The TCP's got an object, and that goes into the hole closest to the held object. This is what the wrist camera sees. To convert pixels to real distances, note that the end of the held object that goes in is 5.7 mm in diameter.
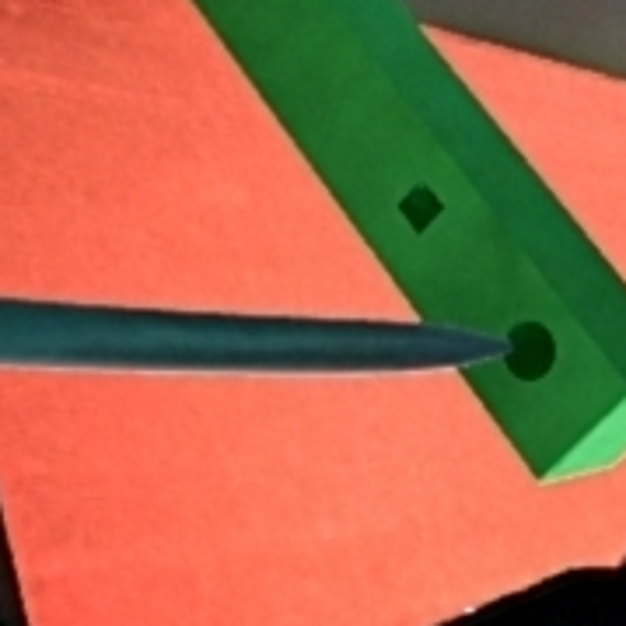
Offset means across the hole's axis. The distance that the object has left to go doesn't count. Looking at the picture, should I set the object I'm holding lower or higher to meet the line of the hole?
lower

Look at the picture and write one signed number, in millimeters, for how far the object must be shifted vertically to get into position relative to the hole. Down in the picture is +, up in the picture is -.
+0.8 mm

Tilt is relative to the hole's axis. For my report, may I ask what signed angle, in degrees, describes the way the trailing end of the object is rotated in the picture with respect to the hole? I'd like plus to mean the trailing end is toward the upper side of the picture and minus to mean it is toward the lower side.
+3.3°

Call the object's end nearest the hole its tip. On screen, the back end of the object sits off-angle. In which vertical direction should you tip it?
Down
